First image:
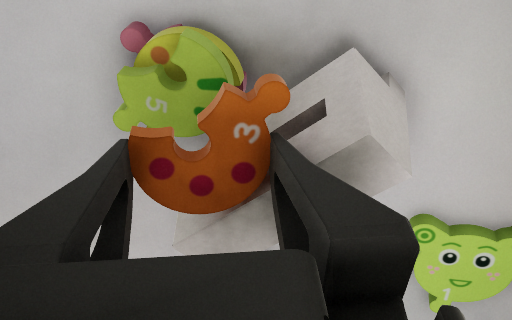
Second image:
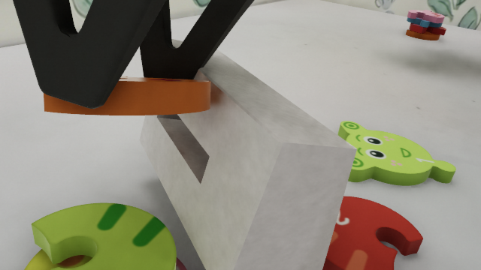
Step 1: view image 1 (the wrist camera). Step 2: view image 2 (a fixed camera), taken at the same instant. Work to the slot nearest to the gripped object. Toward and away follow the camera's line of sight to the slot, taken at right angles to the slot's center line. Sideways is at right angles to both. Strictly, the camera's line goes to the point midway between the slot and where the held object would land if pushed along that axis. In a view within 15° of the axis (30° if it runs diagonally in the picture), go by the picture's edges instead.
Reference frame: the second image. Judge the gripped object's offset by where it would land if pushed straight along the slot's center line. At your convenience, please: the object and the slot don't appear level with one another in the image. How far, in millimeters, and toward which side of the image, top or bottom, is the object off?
Toward the top, 14.7 mm
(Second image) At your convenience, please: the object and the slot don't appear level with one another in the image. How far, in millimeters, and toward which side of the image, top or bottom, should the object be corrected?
Toward the bottom, 14.7 mm
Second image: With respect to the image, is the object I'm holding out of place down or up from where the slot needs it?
up
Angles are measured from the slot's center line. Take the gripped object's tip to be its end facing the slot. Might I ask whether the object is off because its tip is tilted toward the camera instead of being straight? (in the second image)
Yes
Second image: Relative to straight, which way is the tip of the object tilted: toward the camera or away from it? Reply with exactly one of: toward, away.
toward
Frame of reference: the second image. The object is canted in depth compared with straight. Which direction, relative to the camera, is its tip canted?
Toward the camera
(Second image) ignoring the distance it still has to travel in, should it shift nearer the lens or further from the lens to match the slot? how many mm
further from the lens, 20.8 mm
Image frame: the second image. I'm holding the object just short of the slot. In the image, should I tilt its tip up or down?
Down
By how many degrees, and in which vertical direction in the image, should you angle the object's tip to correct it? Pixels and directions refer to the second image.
7° down
